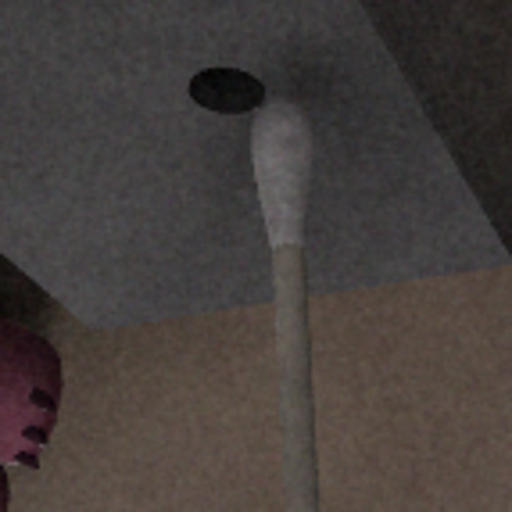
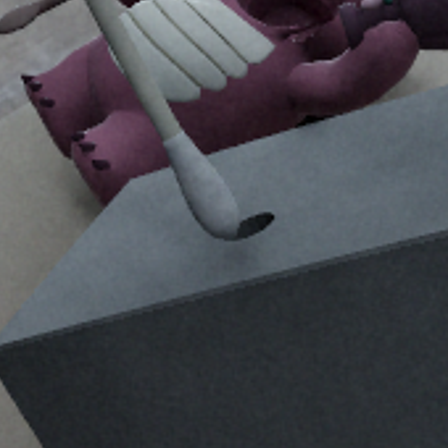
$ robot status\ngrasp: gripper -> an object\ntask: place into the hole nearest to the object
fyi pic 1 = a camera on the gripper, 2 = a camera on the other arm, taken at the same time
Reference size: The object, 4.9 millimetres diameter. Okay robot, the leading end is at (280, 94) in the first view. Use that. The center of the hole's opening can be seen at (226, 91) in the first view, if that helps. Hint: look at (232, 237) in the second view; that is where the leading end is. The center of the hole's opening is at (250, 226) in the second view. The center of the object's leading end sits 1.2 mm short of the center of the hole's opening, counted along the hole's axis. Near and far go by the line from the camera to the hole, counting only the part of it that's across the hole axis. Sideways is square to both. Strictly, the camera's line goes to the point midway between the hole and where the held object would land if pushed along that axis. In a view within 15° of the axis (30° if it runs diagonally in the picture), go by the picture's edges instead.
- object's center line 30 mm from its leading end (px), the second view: (101, 6)
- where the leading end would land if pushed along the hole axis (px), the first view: (281, 81)
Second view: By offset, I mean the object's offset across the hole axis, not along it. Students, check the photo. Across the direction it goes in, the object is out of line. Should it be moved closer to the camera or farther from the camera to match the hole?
Farther
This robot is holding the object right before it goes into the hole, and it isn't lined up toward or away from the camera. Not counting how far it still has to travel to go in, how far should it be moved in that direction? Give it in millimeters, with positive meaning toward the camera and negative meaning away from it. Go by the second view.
-4.0 mm
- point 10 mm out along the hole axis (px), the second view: (216, 151)
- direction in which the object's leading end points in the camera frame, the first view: [-0.06, -0.93, 0.35]
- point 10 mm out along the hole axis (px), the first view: (217, 198)
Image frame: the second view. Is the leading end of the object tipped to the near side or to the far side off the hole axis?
far side
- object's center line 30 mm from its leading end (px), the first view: (299, 447)
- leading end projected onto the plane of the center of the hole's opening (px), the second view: (236, 246)
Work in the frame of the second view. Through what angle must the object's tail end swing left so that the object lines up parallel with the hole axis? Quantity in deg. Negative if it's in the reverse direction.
-5
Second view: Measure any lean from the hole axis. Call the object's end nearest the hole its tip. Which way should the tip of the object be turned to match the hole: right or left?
Left
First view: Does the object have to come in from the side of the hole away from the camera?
No
